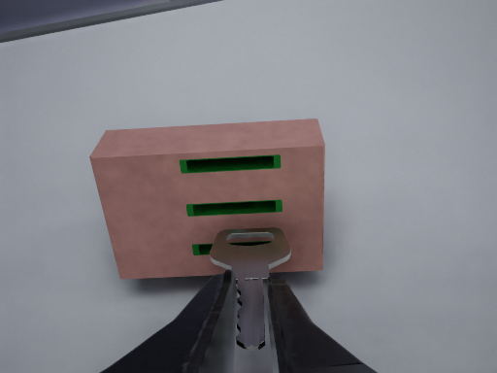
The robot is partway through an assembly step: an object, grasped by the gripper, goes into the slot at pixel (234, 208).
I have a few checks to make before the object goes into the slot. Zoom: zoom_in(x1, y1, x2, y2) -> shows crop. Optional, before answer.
zoom_in(160, 160, 370, 370)
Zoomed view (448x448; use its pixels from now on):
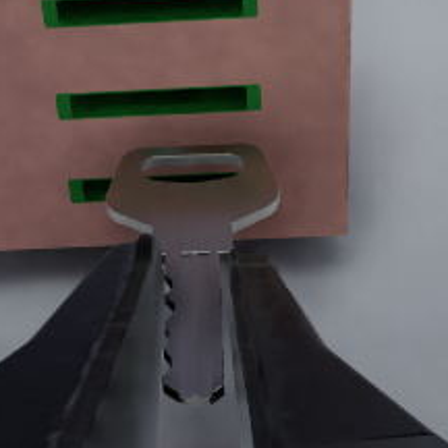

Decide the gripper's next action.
Move the object 6 mm to the left and 5 mm toward the viewer. Then slide it straight in.

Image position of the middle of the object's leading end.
(192, 149)

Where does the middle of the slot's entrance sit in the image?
(158, 102)

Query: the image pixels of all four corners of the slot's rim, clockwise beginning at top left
(69, 95), (246, 86), (247, 109), (72, 117)

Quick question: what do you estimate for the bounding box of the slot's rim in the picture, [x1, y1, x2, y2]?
[69, 86, 247, 117]

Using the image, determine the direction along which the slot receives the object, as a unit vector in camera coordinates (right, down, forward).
[0.01, -0.51, 0.86]

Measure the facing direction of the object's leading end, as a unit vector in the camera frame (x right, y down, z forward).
[0.00, -0.50, 0.86]

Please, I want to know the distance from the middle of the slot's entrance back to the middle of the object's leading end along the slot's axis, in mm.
5 mm

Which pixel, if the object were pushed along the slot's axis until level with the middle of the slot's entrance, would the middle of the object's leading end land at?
(192, 131)

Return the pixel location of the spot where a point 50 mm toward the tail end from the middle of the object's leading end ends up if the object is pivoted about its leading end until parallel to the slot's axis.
(190, 401)

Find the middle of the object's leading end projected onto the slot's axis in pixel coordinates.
(157, 120)
